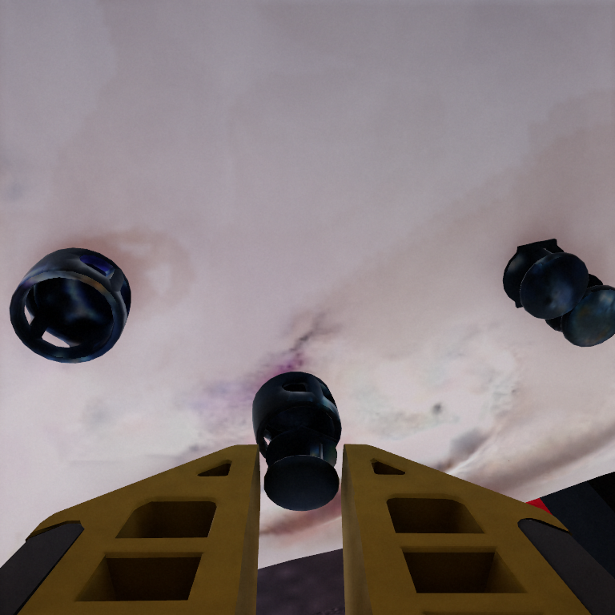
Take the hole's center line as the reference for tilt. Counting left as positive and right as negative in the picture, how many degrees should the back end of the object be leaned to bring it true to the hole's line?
-9.8°
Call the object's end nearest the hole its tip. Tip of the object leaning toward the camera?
Yes
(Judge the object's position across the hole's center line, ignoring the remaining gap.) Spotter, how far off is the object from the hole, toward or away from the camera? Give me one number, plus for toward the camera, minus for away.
-2.5 mm
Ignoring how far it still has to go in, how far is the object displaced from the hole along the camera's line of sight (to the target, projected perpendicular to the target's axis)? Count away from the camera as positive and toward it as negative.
+2.5 mm
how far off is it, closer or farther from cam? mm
farther, 2.5 mm
